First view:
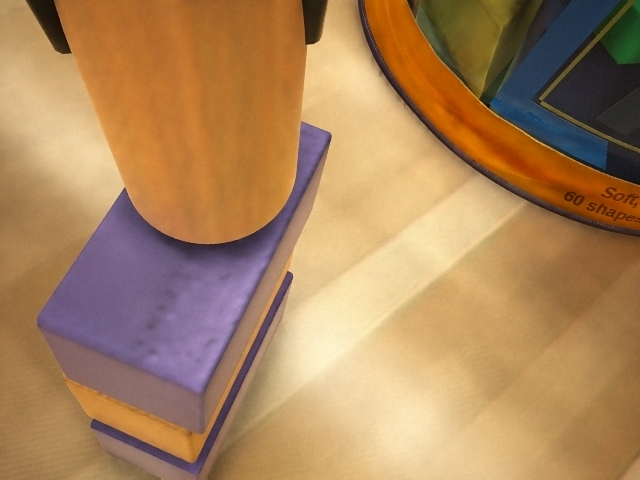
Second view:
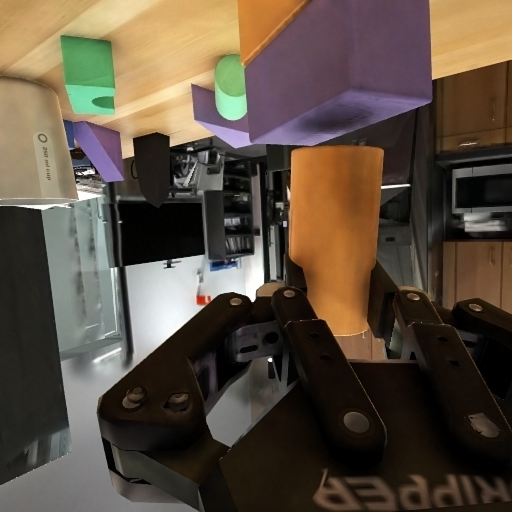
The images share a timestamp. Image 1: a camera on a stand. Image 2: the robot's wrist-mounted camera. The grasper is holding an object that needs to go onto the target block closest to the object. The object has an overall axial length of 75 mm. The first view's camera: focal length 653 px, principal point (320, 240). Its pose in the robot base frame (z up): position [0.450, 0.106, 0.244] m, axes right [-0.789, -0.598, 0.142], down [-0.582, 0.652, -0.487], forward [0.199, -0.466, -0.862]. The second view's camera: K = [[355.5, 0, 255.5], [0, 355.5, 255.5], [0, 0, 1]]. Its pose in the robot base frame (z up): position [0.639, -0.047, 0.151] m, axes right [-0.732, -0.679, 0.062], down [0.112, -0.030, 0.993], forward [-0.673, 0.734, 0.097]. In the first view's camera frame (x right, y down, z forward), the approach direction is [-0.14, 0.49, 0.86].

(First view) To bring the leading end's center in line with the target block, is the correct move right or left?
Left
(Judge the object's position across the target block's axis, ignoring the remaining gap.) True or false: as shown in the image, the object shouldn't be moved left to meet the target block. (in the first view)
False
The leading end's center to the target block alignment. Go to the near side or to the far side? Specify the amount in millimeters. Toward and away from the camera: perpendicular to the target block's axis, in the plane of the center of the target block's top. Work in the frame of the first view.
Near side, 5.5 mm
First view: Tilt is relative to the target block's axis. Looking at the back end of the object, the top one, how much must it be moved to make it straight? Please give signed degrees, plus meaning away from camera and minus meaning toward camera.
+5°
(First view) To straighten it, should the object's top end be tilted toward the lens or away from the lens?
Away from the lens, 5 degrees.
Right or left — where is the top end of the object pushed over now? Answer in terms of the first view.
It is pushed over to the left.
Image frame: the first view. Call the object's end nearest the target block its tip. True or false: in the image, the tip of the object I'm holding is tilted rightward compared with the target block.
True
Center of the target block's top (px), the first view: (200, 214)
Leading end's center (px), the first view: (211, 166)
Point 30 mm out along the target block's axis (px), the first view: (198, 133)
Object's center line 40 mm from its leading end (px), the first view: (194, 44)
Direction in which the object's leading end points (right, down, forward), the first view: [-0.08, 0.41, 0.91]
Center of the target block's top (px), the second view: (326, 126)
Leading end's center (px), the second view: (336, 150)
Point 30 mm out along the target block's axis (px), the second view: (329, 196)
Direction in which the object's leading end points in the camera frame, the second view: [0.01, -0.98, -0.18]
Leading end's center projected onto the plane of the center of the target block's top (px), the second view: (335, 122)
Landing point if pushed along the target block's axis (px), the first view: (211, 194)
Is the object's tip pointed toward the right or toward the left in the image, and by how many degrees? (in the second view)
Toward the right, 5°
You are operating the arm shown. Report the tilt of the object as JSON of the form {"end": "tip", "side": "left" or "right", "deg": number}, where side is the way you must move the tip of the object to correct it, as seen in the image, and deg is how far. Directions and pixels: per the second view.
{"end": "tip", "side": "left", "deg": 5}
